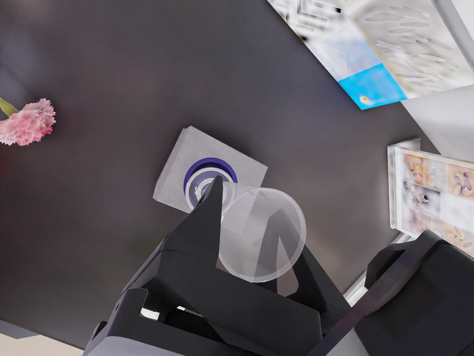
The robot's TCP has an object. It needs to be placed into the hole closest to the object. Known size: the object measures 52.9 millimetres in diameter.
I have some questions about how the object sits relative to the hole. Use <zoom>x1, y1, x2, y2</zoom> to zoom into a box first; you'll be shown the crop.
<zoom>170, 80, 400, 310</zoom>
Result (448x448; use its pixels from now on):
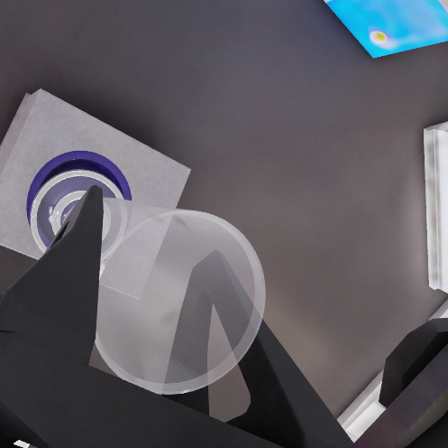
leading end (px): (79, 218)
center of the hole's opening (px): (81, 206)
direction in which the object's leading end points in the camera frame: [-0.28, -0.09, 0.96]
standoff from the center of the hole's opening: 18 mm
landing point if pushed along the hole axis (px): (69, 216)
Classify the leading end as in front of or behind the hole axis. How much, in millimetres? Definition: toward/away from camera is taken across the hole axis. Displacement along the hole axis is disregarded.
in front, 6 mm
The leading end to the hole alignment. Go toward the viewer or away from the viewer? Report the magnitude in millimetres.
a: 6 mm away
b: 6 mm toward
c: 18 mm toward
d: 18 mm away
a
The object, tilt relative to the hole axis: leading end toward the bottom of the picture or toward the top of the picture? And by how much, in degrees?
up, 6 deg
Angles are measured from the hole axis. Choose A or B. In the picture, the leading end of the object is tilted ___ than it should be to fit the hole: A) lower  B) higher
B
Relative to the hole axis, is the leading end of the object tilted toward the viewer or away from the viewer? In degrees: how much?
away, 7 deg
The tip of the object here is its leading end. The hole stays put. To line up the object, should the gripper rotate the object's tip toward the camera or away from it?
Rotate the tip 7° toward the camera.
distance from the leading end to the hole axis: 9 mm
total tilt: 9 deg
